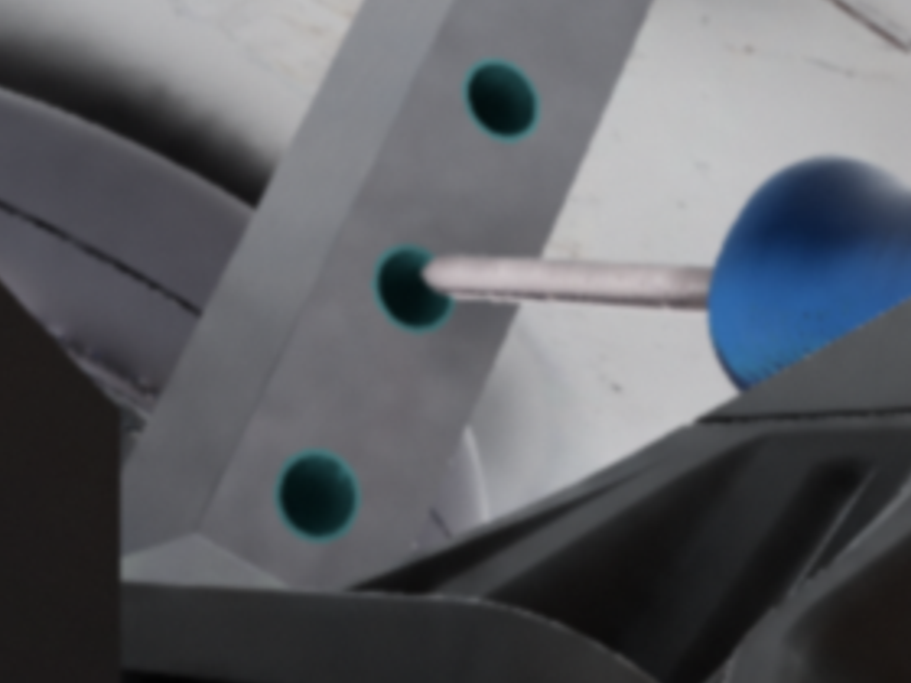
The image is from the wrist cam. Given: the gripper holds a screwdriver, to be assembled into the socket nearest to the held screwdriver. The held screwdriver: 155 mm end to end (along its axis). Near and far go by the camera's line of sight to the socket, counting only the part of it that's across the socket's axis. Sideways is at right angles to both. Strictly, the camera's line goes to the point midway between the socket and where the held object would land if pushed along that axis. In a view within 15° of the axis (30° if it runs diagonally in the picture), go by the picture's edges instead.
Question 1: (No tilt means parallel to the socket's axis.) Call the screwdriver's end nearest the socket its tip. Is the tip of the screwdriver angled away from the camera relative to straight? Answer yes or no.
yes

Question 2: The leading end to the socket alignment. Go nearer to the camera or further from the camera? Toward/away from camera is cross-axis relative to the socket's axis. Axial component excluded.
further

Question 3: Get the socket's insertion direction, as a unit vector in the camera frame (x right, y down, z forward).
[-0.50, 0.26, 0.83]

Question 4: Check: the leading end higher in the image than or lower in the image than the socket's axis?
higher

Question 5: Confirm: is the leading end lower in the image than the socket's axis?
no

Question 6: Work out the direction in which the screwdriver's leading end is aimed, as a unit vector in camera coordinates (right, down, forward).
[-0.50, 0.02, 0.86]

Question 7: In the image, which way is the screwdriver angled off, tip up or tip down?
Tip up

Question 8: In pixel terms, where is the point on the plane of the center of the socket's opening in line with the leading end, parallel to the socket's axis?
(394, 288)

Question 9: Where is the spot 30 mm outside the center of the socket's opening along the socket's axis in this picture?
(550, 224)

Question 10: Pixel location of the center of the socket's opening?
(414, 288)

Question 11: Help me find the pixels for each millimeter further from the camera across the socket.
8.1

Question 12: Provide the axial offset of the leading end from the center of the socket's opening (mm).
7.1

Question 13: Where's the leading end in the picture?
(424, 274)
